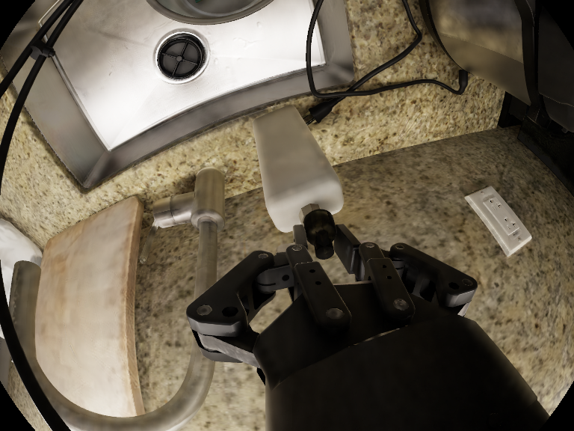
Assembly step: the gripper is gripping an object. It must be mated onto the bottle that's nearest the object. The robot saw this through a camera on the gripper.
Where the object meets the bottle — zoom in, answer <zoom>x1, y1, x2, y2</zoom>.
<zoom>270, 160, 370, 260</zoom>
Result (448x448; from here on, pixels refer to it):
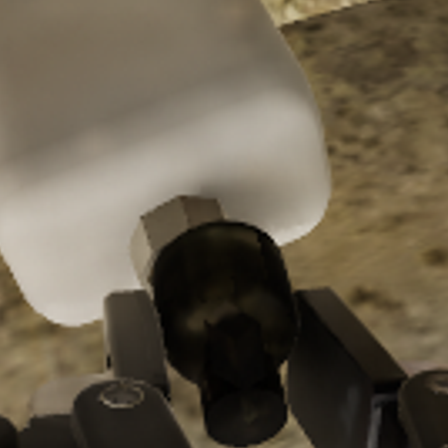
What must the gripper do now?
Tilt the object's tail end 6.1 deg to the right and 5.2 deg away from the viewer, pivoting on its leading end. Shift the object 3.9 mm to the left and 3.9 mm away from the viewer. Then guide it straight on.
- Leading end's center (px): (218, 276)
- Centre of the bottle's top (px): (192, 270)
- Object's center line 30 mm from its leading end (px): (246, 418)
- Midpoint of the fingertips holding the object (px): (220, 343)
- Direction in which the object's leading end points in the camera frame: [-0.05, -0.69, 0.72]
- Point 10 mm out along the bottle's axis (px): (207, 313)
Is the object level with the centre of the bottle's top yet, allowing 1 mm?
No
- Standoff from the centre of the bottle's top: 6.2 mm
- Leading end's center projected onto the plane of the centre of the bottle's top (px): (208, 249)
